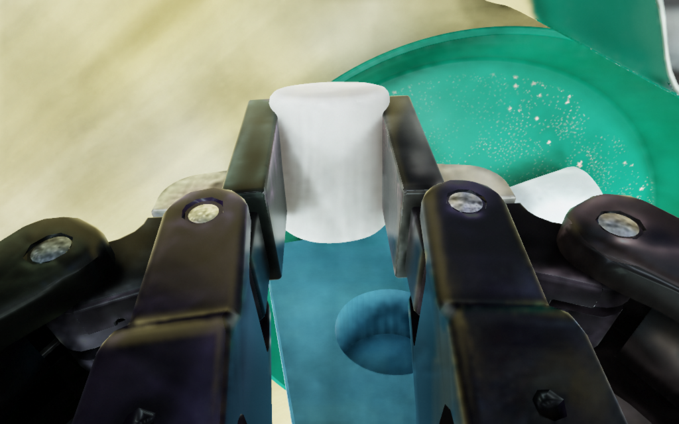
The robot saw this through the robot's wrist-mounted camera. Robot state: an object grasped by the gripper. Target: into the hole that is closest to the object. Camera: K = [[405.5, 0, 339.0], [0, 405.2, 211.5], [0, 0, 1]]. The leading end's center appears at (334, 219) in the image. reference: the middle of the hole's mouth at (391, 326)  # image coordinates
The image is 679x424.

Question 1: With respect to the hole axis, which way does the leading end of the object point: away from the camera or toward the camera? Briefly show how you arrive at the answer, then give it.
If it were straight, the object would be seen about 59° from end-on
It's seen about 64° from end-on
Its back end leans 64 - 59 = 5° away from the camera, so its leading end points toward the camera
Answer: Toward
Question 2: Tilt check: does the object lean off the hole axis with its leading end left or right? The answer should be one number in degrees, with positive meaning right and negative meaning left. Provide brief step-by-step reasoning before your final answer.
Leading end at (334, 219)
30 mm back along its center line: (329, 99)
If it were straight, that would be at (329, 102)
The difference has a component of 0.5 px left
At about 4.51 px/mm, that's 0.5 / 4.51 = 0.1 mm
Its back end leans asin(0.1 / 30) = 0° that way
Answer: 0
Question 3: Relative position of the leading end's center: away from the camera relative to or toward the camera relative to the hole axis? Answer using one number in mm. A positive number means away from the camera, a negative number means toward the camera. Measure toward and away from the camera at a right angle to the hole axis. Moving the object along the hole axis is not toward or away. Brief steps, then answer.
Leading end at (334, 219), hole at (391, 326)
Gap along the axis ≈ 31.1 mm
Pushed straight in, it lands at (339, 310)
Its miss has a component of 16.1 px away from the camera
Scale that way ≈ 2.55 px/mm
Offset = 16.1 / 2.55 = 6.3 mm
Answer: +6.3
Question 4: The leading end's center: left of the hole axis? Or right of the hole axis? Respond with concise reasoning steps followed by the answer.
Leading end at (334, 219), hole at (391, 326)
Gap along the axis ≈ 31.1 mm
Pushed straight in, it lands at (339, 310)
Its miss has a component of 51.8 px left
Scale that way ≈ 3.5 px/mm
Offset = 51.8 / 3.5 = 14.8 mm
Answer: Left
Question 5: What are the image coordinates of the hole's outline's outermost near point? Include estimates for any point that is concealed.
(395, 375)
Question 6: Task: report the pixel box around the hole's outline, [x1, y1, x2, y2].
[334, 289, 449, 374]
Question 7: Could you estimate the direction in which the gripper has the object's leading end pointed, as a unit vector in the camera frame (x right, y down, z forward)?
[0.04, 0.91, 0.42]
